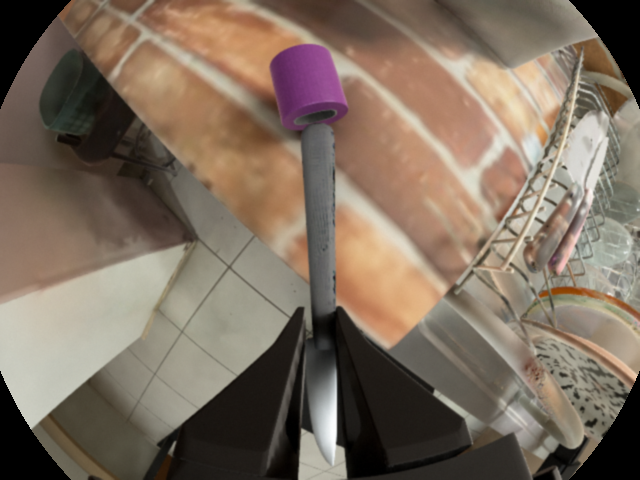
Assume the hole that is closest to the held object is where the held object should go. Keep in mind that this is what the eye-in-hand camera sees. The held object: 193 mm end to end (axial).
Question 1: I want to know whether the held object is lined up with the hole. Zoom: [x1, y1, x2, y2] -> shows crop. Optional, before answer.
[240, 100, 390, 250]
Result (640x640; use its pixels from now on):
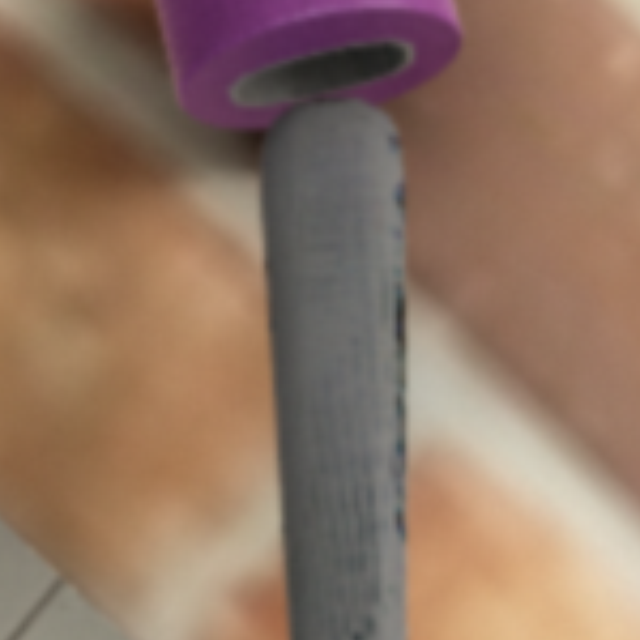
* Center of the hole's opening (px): (322, 74)
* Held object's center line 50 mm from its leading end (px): (345, 568)
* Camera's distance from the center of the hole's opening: 11.6 cm
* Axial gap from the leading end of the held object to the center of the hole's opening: 4.1 mm
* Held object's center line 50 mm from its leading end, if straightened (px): (439, 553)
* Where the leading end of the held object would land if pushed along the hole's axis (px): (321, 73)
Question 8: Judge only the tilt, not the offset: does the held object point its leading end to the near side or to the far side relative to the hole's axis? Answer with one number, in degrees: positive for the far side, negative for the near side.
8
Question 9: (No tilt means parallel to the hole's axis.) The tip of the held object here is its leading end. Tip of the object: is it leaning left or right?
Right.
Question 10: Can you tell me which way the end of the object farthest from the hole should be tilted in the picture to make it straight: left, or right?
Right
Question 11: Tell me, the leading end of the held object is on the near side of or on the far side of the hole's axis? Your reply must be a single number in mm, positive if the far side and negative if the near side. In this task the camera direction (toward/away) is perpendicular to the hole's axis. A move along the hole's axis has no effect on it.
-0.4
